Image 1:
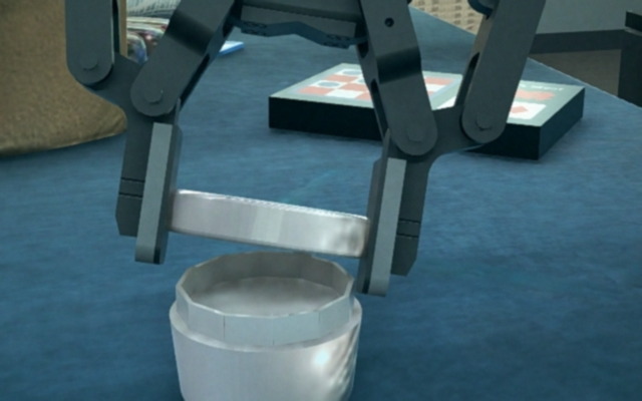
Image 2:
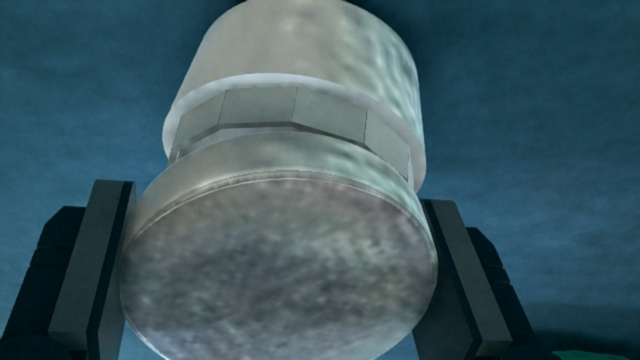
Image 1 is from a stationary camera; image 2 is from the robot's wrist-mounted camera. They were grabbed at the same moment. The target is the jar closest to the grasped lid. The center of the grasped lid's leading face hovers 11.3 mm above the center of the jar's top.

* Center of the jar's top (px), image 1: [265, 281]

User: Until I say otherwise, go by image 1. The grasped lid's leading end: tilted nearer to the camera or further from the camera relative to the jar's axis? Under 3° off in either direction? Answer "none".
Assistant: Nearer

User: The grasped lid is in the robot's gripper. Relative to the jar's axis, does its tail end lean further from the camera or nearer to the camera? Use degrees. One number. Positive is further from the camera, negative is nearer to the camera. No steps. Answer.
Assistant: 19.0
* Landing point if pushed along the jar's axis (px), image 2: [287, 199]
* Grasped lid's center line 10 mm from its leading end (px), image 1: [270, 208]
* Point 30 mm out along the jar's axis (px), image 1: [264, 180]
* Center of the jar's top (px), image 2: [287, 199]
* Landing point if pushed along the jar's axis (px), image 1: [265, 282]
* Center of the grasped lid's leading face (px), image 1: [265, 244]

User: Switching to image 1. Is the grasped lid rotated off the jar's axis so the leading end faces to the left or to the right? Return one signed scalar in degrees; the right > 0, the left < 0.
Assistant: -9.1

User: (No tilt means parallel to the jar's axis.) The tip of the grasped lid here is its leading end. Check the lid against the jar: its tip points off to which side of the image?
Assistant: Left
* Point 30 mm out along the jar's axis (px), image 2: [263, 345]
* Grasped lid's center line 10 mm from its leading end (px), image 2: [281, 290]
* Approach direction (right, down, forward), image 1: [0.00, 0.95, 0.31]
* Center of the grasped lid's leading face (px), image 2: [278, 250]

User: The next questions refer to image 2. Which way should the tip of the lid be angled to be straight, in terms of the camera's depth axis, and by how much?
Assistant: Toward the camera, 19.0°

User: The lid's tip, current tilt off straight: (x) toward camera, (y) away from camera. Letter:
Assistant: y
